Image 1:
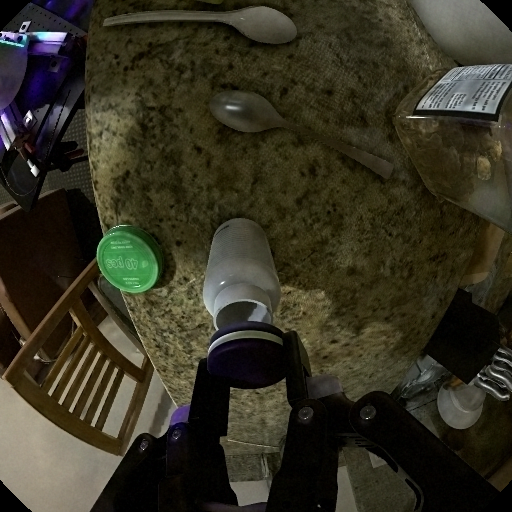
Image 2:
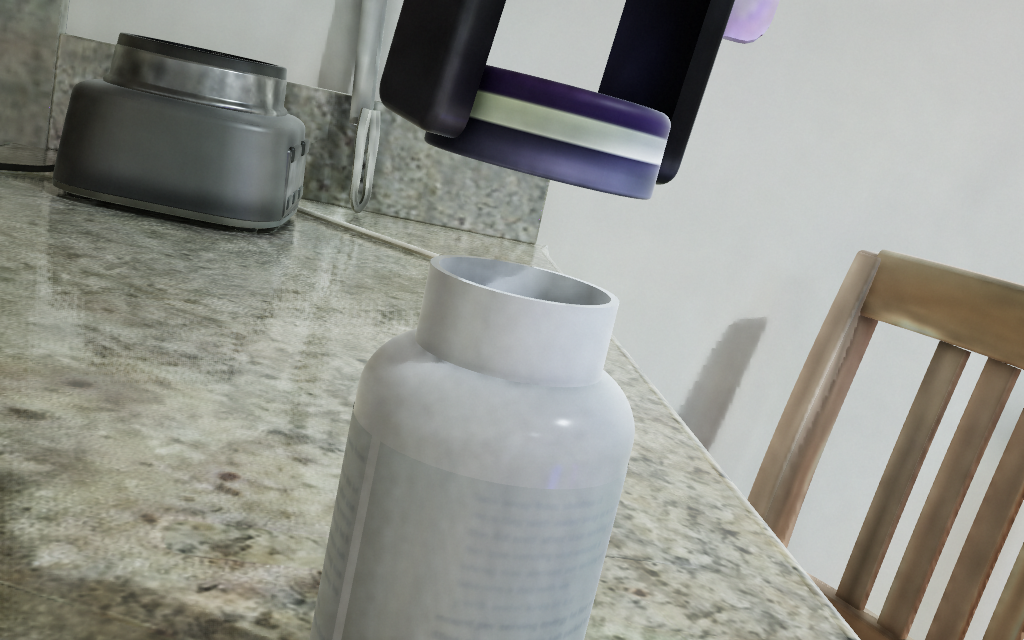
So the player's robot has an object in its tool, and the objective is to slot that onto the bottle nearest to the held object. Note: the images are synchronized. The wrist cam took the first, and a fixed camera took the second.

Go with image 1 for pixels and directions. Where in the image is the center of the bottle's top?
[243, 322]
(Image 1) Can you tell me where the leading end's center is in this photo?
[249, 347]
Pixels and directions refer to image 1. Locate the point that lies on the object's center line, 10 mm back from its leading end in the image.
[249, 363]
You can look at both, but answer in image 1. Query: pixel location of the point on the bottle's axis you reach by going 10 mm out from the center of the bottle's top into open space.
[244, 335]
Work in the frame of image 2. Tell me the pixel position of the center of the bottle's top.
[525, 279]
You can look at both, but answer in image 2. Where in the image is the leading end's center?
[537, 170]
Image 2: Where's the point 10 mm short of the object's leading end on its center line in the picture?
[552, 112]
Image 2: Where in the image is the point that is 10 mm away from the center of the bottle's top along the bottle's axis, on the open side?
[537, 224]
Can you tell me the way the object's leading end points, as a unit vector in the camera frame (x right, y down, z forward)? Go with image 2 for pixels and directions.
[-0.25, 0.95, 0.19]
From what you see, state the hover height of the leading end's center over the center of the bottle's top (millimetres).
19.2 mm
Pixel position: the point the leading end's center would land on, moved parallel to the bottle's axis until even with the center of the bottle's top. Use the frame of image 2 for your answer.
[513, 278]
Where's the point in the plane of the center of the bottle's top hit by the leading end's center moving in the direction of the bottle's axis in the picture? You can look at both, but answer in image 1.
[247, 321]
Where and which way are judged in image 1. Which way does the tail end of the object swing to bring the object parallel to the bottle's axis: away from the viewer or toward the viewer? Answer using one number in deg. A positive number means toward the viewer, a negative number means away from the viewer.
1
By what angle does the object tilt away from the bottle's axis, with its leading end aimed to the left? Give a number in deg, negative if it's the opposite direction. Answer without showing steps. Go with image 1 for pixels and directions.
-2
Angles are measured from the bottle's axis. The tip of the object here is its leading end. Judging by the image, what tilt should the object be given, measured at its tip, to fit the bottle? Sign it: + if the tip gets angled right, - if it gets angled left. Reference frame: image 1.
-2°
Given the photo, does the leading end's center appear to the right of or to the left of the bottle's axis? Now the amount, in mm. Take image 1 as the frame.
Right, 2.2 mm
